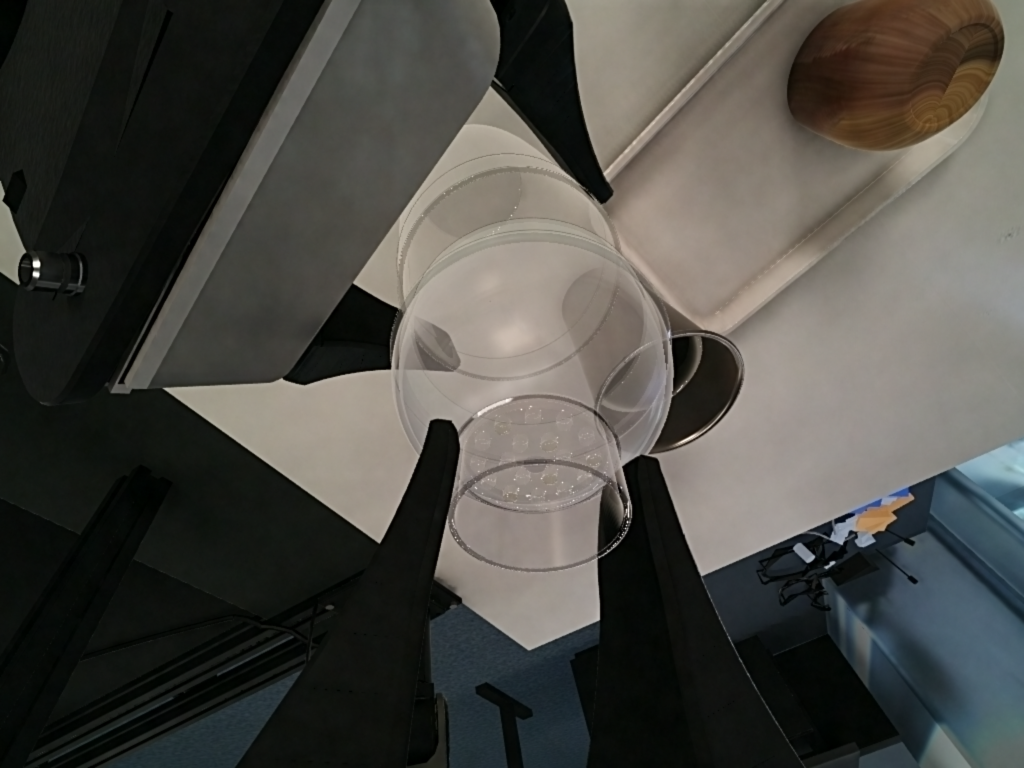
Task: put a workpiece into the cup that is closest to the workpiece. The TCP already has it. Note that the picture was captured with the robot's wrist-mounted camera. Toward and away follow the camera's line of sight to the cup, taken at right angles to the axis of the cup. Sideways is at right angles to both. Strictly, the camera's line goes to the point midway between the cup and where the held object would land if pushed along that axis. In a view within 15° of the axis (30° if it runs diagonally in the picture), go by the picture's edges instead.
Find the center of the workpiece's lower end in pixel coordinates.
[528, 336]
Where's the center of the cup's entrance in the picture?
[513, 288]
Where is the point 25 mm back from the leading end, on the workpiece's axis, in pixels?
[531, 380]
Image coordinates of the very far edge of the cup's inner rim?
[546, 368]
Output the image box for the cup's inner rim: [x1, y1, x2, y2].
[403, 172, 617, 376]
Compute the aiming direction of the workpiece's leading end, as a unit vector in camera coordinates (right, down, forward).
[0.00, -0.61, 0.79]
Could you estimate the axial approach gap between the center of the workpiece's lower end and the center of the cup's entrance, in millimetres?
25
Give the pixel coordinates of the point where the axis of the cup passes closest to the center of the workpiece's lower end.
[527, 320]
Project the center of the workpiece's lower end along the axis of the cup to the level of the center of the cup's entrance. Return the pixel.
[514, 303]
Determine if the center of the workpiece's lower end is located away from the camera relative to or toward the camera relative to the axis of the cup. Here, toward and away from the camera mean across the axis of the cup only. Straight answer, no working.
Away
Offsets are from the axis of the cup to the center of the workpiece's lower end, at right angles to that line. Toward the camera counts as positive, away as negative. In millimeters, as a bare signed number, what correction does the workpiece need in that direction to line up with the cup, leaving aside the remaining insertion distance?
6
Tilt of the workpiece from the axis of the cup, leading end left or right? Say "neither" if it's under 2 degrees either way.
Right
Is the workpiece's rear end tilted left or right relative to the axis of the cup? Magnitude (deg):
10 degrees left
